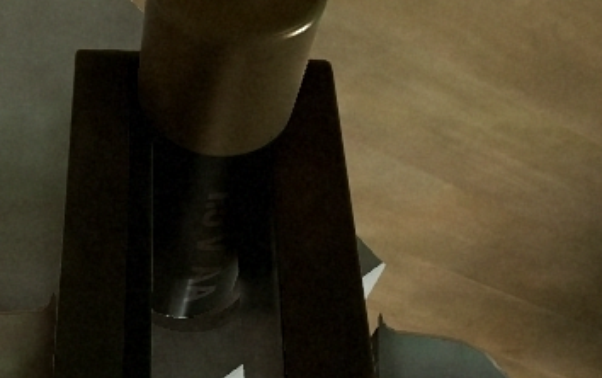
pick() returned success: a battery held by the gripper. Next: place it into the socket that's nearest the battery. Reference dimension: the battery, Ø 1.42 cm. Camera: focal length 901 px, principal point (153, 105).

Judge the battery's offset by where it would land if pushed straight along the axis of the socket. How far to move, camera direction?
1.8 mm away from the camera.
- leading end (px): (177, 266)
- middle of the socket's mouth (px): (186, 258)
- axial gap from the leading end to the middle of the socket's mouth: 0.7 mm
